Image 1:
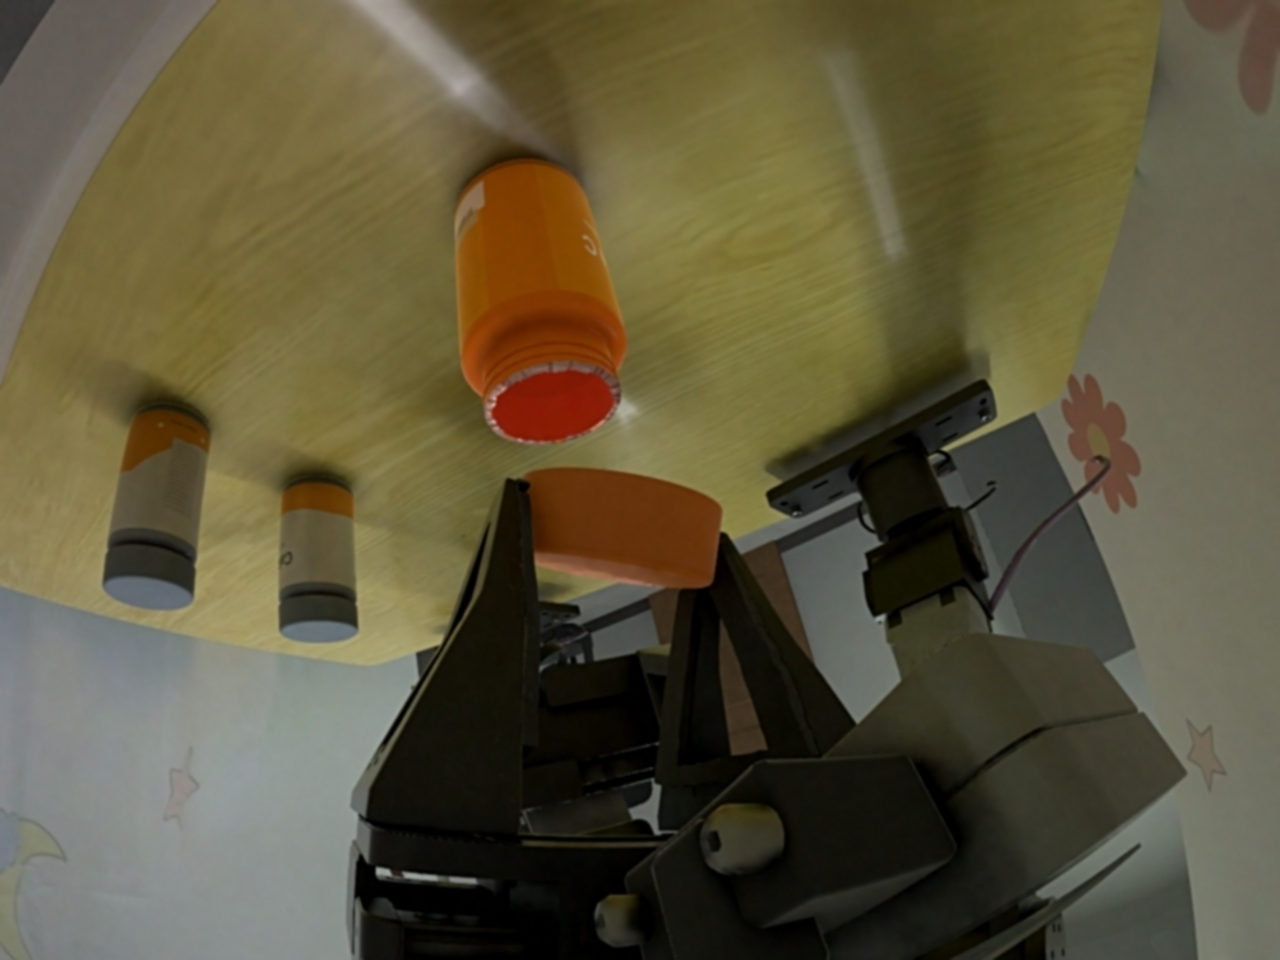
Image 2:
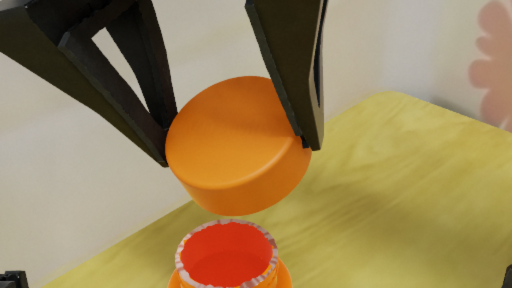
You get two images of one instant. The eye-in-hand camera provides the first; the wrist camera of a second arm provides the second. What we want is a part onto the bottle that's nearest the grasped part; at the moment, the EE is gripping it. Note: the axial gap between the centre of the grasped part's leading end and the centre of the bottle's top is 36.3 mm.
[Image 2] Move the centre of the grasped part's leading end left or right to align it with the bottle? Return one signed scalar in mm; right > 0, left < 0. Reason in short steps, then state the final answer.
Leading end at [246, 157], bottle at [227, 251]
Gap along the axis ≈ 36.3 mm
Pushed straight on, it lands at [250, 230]
Its miss has a component of 25.2 px right
Scale that way ≈ 2.5 px/mm
Offset = 25.2 / 2.5 = 10.1 mm
Final answer: -10.1
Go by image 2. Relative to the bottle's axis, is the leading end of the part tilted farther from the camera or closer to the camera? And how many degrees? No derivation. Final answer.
17° farther
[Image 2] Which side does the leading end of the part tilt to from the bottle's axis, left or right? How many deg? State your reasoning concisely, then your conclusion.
Leading end at [246, 157]
10 mm back along its center line: [237, 141]
If it were straight, that would be at [245, 134]
The difference has a component of 8.5 px left
At about 2.78 px/mm, that's 8.5 / 2.78 = 3.1 mm
Its tail end leans asin(3.1 / 10) = 18° that way, so its leading end points right
Final answer: 18° right
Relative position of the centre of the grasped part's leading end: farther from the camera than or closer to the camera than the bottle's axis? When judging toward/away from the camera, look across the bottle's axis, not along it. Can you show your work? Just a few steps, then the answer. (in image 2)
Image 2: leading end at [246, 157], bottle at [227, 251]
Image 1: leading end at [621, 498], bottle at [554, 408]
Let g be the gap along the axis, d the offset away from image 2's camera, and s the offset to the right in image 2
s ≈ 10.1 mm
In image 2 it looks 33.6 mm out along the axis: 0.71 g + 0.7 d - 0.02 s = 33.6
In image 1 it looks 24.7 mm out along the axis: 0.82 g - 0.56 d + 0.11 s = 24.7
Solving: g = 36.5 mm, d = 11.3 mm
Final answer: farther
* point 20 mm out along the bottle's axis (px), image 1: [565, 467]
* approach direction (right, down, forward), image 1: [-0.22, -0.87, 0.44]
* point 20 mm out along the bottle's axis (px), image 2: [223, 212]
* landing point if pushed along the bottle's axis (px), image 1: [594, 382]
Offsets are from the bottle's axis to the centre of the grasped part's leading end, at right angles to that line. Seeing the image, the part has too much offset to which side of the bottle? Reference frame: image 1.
The right
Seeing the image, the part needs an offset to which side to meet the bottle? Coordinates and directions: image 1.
The left
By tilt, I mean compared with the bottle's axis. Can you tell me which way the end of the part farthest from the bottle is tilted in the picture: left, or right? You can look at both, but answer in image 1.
Left
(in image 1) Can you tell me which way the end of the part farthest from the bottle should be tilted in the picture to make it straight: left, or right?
Right
